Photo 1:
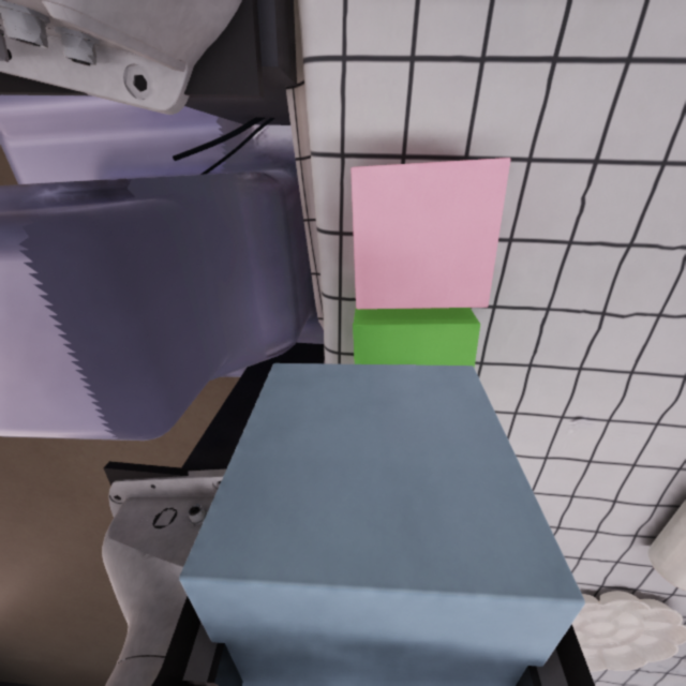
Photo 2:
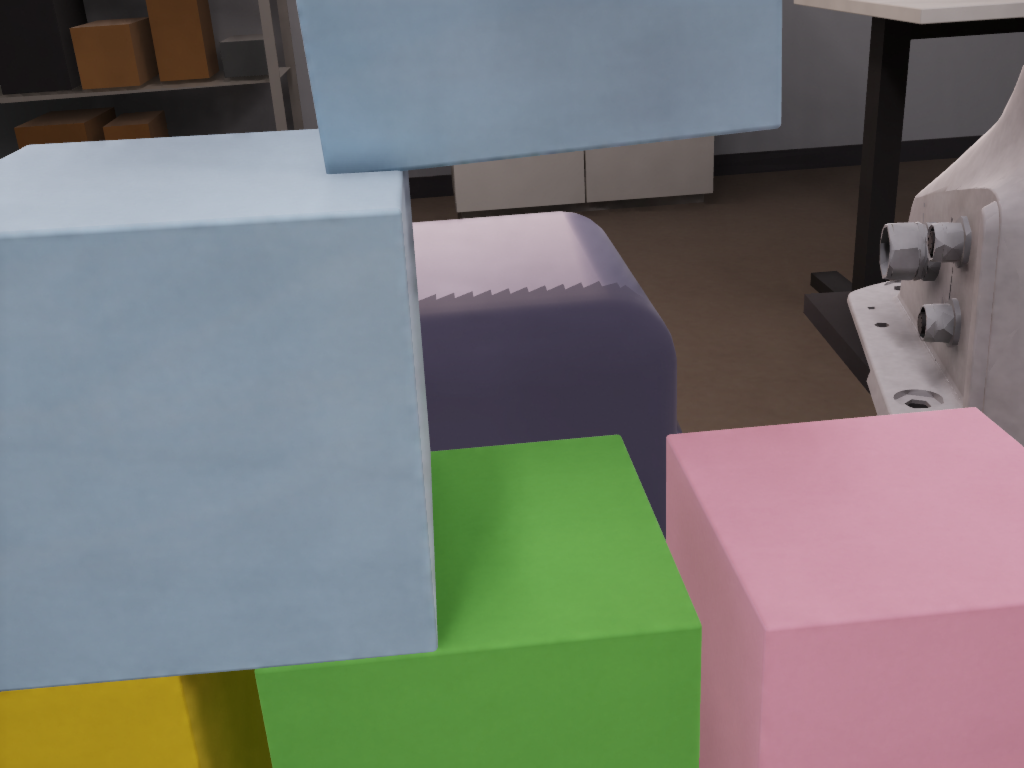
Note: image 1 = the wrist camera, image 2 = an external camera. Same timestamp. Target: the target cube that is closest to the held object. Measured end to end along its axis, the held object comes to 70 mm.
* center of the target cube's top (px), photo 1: [414, 356]
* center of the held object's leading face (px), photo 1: [370, 436]
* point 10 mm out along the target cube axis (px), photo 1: [415, 365]
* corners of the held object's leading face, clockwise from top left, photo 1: [272, 362], [473, 364], [447, 495], [292, 489]
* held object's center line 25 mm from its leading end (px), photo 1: [370, 491]
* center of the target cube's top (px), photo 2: [547, 523]
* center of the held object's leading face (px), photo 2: [536, 114]
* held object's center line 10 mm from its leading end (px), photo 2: [531, 57]
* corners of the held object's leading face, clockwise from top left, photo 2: [359, 104], [685, 67], [782, 129], [326, 181]
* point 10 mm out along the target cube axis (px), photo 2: [544, 475]
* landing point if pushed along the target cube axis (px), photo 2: [552, 462]
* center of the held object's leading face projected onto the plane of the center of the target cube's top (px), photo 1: [372, 350]
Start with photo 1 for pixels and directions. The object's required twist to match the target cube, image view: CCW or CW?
CCW
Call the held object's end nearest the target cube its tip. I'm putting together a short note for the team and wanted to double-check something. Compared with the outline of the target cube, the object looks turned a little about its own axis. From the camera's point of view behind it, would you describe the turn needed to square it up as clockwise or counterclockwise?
Counterclockwise
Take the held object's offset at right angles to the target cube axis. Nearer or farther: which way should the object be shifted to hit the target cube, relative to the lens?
Farther
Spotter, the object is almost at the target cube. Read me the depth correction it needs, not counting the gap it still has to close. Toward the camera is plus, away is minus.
-6.0 mm
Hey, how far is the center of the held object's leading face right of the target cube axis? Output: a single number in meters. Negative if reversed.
-0.0236
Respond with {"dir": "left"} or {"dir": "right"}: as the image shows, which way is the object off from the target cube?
{"dir": "left"}
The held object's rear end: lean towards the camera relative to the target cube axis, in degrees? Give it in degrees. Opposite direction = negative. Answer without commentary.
-3
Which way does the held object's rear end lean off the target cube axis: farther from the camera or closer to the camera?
farther
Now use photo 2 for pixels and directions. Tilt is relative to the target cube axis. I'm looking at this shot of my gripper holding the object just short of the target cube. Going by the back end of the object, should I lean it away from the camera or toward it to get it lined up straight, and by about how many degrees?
Away from the camera, 2°
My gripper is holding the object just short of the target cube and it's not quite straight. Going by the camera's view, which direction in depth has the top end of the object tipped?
Toward the camera
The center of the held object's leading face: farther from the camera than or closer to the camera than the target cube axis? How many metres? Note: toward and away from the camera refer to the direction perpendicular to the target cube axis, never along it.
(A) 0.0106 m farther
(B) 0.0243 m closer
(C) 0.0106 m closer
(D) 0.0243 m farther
D
